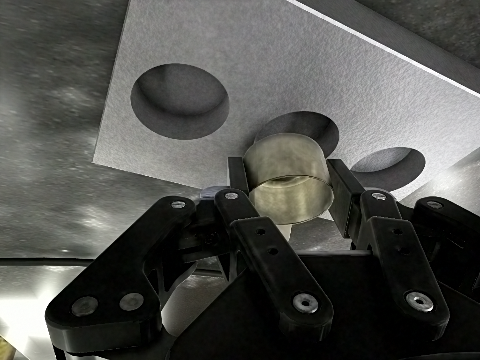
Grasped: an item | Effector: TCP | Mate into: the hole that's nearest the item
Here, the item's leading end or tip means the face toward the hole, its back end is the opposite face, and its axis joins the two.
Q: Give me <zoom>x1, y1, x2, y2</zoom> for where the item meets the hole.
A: <zoom>220, 50, 400, 230</zoom>
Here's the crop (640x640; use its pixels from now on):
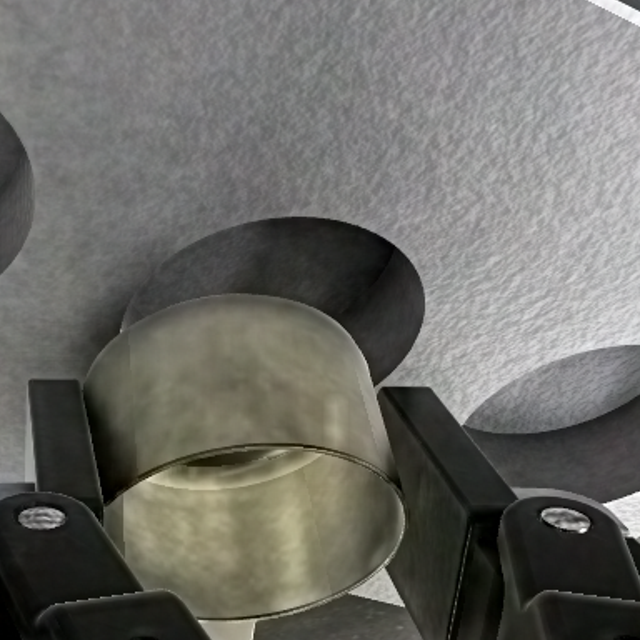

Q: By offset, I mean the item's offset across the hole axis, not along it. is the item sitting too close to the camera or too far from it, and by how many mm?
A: too far from the camera, 3.8 mm

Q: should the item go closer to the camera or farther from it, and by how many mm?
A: closer to the camera, 3.8 mm

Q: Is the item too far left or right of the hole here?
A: left

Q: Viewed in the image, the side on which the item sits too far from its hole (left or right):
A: Left

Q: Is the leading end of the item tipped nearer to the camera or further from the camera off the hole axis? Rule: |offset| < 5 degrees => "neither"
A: neither
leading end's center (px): x=219, y=378
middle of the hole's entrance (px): x=271, y=332
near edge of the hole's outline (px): x=255, y=220
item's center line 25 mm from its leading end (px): x=241, y=526
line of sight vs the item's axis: 50.4 degrees
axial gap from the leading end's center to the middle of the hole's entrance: 3.3 mm
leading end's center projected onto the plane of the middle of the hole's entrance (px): x=216, y=360
